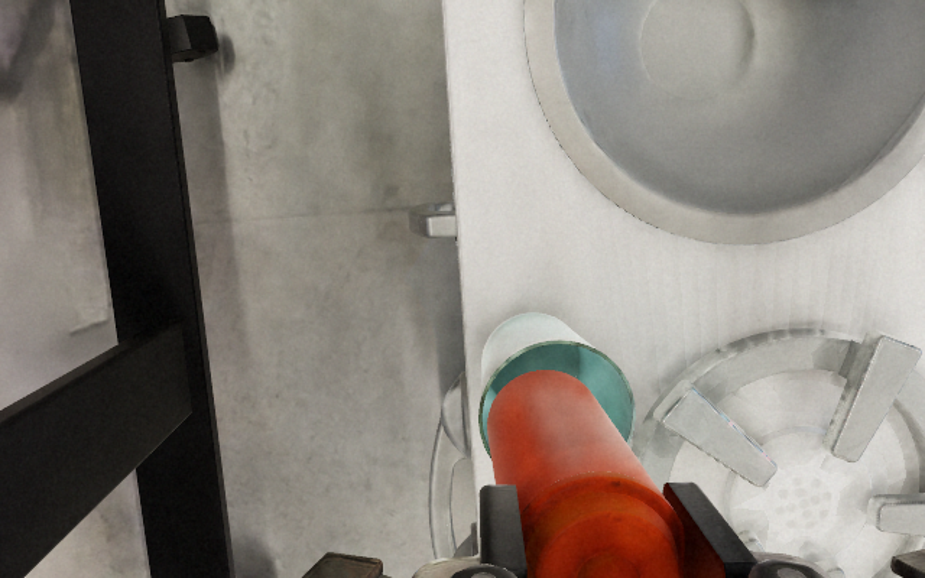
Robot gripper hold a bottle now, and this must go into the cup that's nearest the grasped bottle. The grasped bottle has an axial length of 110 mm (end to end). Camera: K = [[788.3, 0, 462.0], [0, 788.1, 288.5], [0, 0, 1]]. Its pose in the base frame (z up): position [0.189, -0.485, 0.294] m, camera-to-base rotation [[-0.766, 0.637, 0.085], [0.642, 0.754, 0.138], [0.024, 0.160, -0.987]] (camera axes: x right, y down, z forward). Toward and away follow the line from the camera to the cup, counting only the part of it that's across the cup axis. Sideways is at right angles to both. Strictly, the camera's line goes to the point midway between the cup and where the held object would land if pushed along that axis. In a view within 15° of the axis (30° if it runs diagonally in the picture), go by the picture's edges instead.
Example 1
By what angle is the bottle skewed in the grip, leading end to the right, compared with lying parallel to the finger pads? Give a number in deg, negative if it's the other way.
-1
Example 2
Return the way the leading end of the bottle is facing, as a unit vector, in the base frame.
[0.01, 0.01, -1.00]
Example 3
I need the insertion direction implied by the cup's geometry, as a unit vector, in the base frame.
[0.00, 0.00, -1.00]
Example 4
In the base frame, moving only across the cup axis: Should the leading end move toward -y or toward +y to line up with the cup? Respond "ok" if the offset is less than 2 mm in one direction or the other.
ok
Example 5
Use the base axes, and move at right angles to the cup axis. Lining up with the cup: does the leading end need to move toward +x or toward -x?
-x
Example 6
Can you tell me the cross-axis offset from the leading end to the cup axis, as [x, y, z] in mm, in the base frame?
[-4.3, 1.3, 0.0]
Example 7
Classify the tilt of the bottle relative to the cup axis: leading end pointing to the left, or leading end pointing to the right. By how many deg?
0°
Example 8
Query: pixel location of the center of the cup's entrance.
(557, 417)
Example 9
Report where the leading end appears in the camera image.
(543, 424)
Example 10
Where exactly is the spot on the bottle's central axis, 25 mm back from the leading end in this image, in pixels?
(555, 454)
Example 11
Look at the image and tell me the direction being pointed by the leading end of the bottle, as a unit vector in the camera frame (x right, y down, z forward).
[-0.03, -0.15, 0.99]
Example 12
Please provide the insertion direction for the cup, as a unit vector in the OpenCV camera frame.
[-0.02, -0.16, 0.99]
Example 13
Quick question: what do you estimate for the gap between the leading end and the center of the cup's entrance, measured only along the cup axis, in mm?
1.0
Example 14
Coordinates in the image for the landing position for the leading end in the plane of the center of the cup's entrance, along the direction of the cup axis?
(543, 423)
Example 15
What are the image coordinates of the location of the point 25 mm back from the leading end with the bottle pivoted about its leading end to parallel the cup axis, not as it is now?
(555, 455)
